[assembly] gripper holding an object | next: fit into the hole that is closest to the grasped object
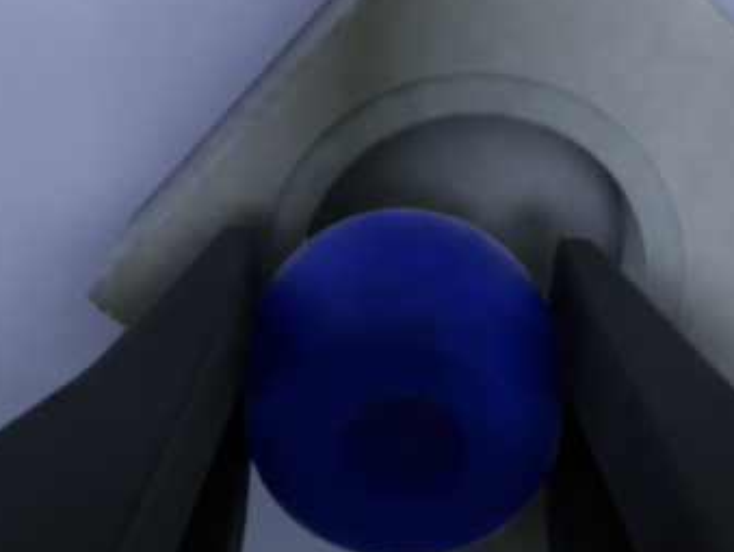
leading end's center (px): [402, 318]
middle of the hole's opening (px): [472, 280]
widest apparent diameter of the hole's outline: 348 px
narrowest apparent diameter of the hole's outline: 323 px
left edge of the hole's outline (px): [299, 296]
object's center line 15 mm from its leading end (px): [402, 409]
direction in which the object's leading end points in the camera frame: [0.02, -0.46, 0.89]
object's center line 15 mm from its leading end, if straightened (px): [404, 386]
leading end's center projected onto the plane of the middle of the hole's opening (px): [401, 306]
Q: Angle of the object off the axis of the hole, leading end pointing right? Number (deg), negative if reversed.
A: +1
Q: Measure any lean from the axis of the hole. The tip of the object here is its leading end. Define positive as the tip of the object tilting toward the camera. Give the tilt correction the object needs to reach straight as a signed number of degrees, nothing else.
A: -8
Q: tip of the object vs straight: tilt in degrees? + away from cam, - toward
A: -8°
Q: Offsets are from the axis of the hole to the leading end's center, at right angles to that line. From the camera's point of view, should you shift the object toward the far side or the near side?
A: The near side
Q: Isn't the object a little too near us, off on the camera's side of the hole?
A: No
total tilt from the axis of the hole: 8°
